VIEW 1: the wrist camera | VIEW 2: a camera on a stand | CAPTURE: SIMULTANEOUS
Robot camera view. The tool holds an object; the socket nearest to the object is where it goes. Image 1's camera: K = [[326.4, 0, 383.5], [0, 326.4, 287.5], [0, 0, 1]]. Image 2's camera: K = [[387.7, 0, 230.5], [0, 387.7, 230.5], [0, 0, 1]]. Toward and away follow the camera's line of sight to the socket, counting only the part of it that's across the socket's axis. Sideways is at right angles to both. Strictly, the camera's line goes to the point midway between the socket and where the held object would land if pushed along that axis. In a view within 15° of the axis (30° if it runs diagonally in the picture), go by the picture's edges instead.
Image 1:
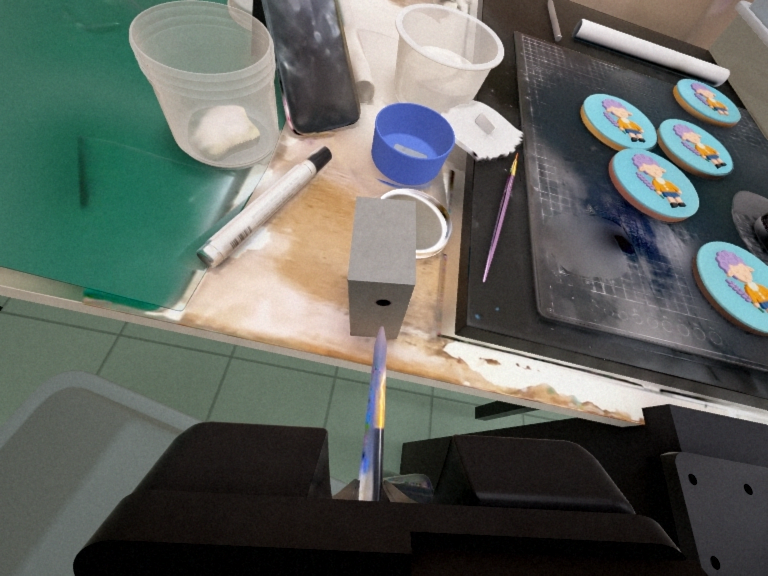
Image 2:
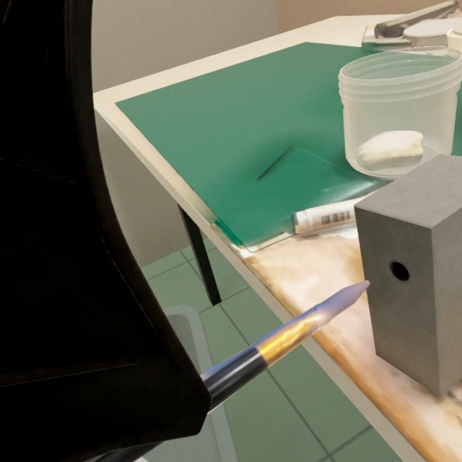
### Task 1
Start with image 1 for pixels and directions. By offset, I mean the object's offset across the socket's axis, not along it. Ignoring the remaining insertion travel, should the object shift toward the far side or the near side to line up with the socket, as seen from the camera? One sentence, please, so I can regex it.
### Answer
It should shift toward the far side.
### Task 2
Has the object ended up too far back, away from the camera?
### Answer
No
